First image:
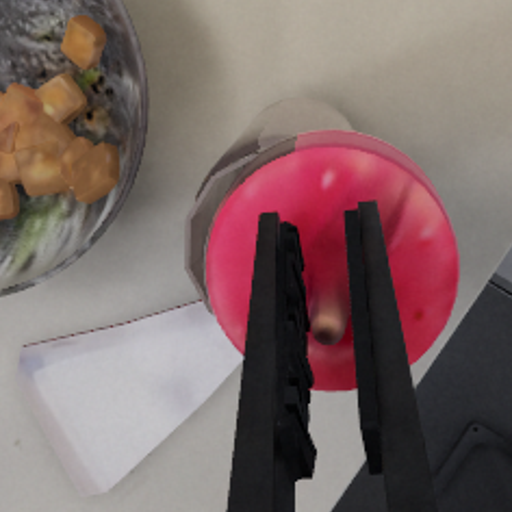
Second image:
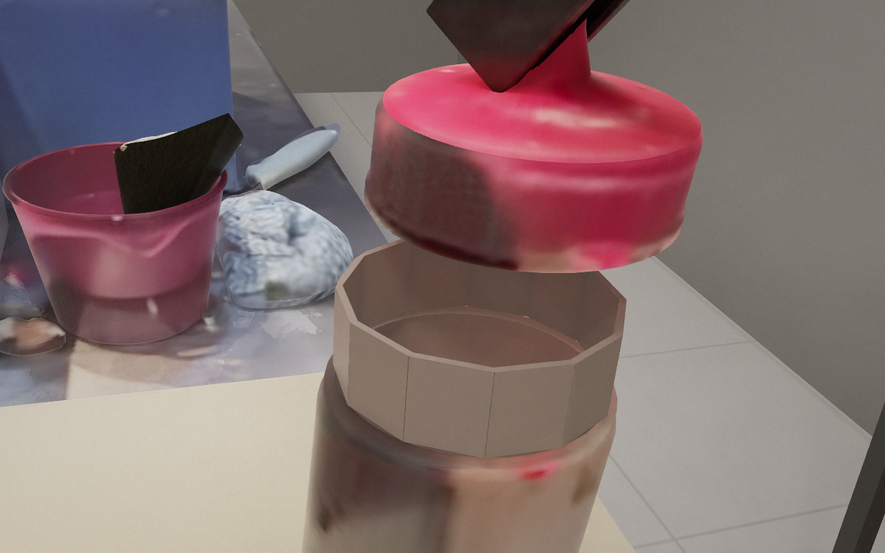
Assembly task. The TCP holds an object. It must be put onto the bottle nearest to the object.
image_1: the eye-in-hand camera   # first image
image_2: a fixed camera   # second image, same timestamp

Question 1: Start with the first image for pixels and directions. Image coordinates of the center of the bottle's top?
(281, 248)
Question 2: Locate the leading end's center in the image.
(331, 248)
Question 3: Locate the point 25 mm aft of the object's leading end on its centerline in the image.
(328, 273)
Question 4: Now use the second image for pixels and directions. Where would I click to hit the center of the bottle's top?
(482, 291)
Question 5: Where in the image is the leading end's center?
(522, 199)
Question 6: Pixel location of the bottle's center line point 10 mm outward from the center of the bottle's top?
(487, 243)
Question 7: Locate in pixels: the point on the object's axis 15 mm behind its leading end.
(530, 125)
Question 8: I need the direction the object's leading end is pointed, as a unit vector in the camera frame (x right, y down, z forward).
[-0.06, 0.88, 0.47]
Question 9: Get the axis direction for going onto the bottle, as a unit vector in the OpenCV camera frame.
[-0.07, 0.89, 0.45]
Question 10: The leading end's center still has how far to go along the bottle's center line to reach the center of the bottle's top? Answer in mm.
14 mm
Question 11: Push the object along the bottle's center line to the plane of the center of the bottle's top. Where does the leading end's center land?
(514, 264)
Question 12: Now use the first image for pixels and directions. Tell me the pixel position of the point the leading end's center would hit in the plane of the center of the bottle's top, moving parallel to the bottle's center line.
(332, 238)
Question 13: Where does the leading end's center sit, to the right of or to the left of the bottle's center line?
Right
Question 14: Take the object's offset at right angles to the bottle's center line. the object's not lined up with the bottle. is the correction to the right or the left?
to the left
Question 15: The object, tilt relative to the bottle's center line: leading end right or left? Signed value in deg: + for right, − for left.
1.5
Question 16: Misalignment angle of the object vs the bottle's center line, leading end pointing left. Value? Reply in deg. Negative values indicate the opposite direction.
-1.5
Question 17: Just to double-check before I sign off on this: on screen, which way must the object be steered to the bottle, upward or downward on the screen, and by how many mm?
Downward, 3 mm
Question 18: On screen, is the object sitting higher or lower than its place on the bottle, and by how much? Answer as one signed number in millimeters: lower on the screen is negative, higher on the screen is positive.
+3 mm
